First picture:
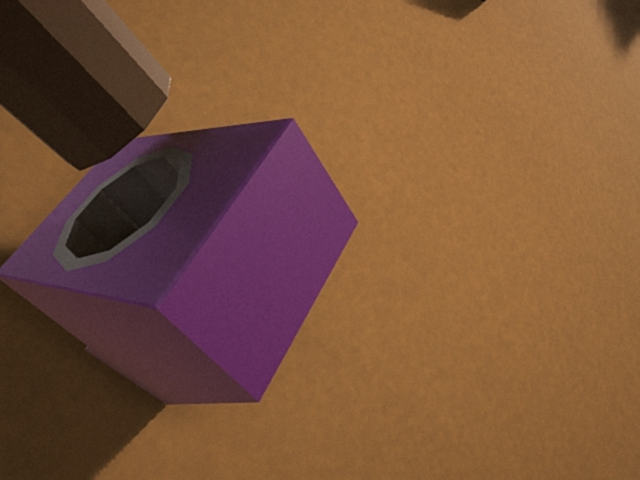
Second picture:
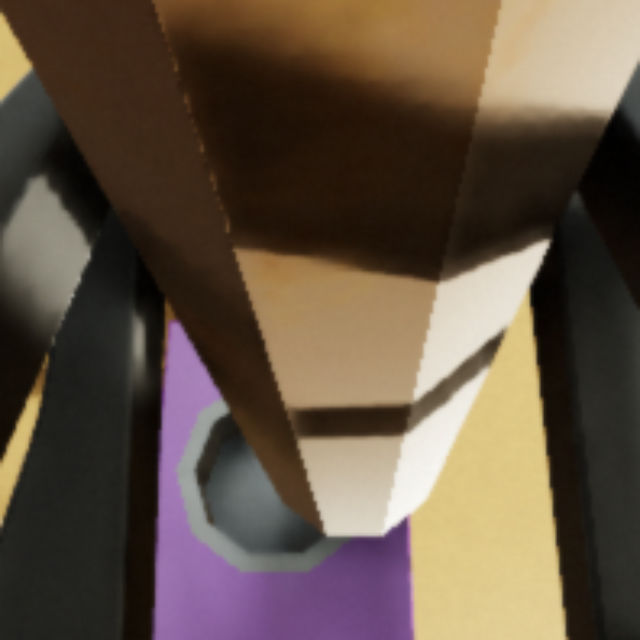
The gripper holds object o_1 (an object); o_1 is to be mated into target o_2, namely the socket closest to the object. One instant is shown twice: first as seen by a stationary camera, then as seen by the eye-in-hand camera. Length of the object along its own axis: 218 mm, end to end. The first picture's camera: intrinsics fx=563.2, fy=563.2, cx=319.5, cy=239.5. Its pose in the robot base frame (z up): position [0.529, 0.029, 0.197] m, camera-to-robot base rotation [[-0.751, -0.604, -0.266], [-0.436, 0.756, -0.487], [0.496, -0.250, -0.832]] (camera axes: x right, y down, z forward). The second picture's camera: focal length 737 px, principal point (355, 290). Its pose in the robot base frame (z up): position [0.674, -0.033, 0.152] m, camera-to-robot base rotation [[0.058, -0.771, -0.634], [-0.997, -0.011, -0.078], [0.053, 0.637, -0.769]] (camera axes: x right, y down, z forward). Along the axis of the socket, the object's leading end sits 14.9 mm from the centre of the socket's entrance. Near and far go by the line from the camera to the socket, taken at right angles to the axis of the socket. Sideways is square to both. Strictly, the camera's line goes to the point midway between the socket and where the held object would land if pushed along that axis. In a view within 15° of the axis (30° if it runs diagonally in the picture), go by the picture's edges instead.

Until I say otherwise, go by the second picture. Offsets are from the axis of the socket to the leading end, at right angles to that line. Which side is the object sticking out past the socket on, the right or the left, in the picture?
right
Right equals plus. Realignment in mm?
-16.2 mm
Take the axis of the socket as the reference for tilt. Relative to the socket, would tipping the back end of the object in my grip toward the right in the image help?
Yes
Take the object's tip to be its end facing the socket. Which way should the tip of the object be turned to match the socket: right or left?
Left
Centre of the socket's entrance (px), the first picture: (122, 204)
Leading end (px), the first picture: (120, 121)
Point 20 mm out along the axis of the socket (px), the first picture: (68, 148)
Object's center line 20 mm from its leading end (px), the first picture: (61, 62)
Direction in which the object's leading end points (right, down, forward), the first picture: [0.50, 0.59, 0.63]
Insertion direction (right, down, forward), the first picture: [0.46, 0.65, 0.60]
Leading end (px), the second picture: (353, 452)
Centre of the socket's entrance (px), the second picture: (278, 470)
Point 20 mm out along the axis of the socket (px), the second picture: (276, 451)
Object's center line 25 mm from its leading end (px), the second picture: (352, 420)
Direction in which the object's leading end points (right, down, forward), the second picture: [0.00, 0.42, 0.91]
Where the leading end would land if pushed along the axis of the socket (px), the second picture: (348, 466)
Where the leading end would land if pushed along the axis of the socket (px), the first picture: (155, 162)
